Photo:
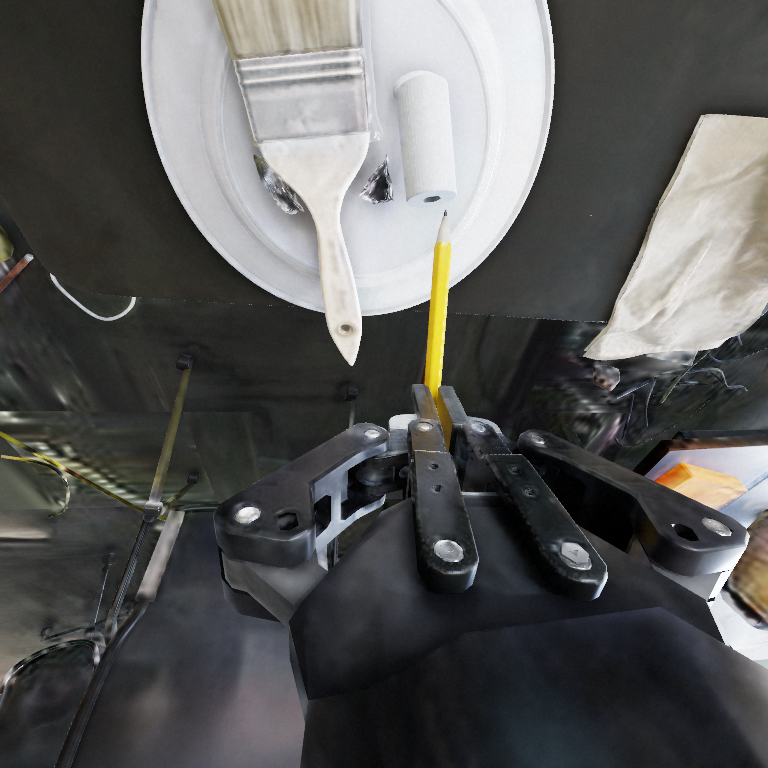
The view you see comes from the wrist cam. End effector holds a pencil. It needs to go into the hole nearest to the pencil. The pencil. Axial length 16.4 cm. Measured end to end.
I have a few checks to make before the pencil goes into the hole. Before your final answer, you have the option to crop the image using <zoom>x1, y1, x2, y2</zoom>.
<zoom>400, 180, 510, 290</zoom>
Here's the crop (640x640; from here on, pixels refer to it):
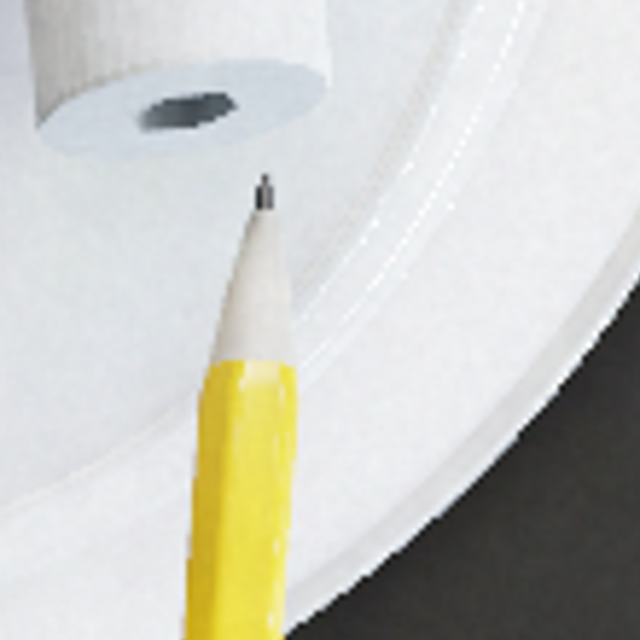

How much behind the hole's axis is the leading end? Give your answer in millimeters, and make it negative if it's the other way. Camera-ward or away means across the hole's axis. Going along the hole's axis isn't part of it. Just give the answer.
-4.1

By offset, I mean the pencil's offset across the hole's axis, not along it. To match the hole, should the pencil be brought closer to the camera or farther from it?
Farther

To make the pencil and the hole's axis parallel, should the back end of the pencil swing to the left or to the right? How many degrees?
10° right

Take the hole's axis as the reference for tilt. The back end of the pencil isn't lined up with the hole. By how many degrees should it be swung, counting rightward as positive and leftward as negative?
+10°
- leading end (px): (266, 173)
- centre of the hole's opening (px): (182, 112)
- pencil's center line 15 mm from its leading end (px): (249, 391)
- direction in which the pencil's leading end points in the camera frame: [0.05, -0.98, -0.17]
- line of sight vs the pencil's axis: 74°
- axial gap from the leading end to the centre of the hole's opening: 6.3 mm
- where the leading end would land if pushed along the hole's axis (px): (258, 81)
